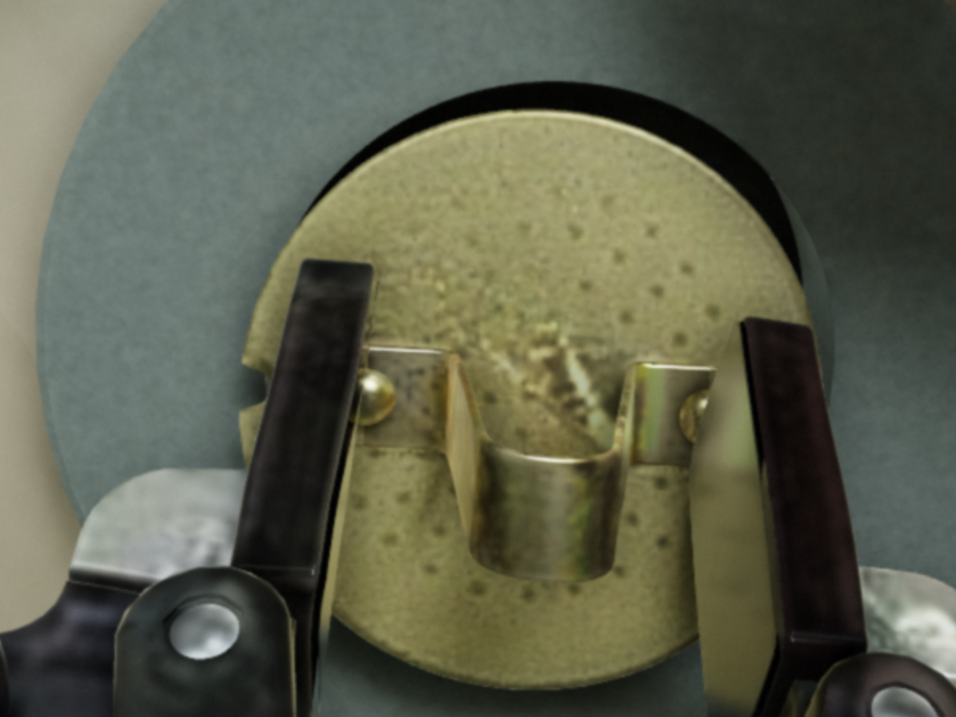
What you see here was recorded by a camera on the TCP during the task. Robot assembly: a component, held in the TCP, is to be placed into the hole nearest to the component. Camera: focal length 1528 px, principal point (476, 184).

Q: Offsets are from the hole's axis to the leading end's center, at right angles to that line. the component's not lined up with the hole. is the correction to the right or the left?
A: to the right

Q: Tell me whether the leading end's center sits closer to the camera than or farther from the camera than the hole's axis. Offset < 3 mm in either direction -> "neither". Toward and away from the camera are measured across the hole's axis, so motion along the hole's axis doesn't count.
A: neither

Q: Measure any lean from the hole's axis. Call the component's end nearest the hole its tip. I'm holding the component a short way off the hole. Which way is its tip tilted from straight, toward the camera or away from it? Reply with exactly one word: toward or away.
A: away

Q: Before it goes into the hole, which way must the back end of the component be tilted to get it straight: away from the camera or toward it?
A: The back end must be tilted 9.3° away from the camera.

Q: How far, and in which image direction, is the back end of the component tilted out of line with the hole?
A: 3.1° to the right

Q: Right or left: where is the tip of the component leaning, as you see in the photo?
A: left
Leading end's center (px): (533, 400)
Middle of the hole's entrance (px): (551, 365)
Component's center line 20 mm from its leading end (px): (549, 452)
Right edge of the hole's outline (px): (840, 336)
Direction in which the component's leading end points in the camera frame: [-0.03, -0.09, 1.00]
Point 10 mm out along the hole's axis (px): (555, 403)
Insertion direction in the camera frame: [0.00, -0.25, 0.97]
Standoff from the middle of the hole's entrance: 5.6 mm
